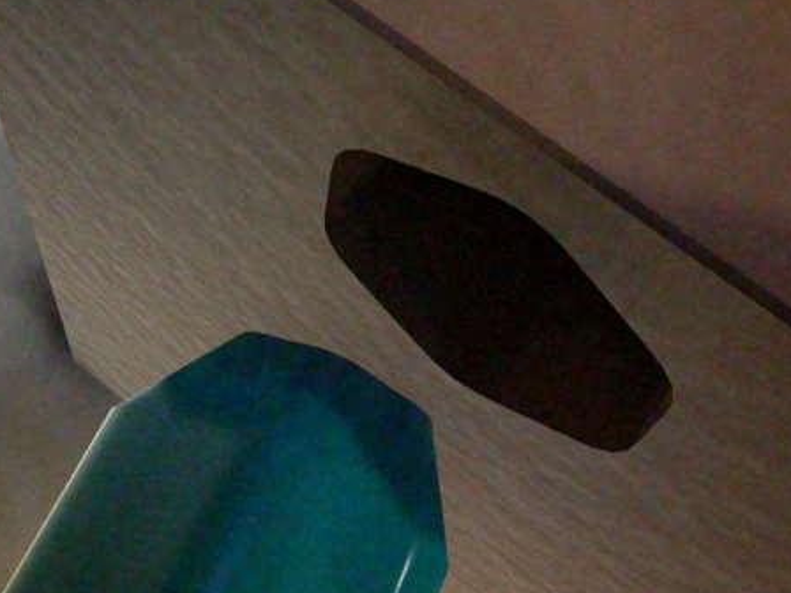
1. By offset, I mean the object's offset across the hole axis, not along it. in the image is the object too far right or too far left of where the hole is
too far left

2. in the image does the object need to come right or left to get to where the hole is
right

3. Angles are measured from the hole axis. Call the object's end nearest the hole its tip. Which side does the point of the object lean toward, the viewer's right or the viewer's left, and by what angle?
The viewer's left, 13°
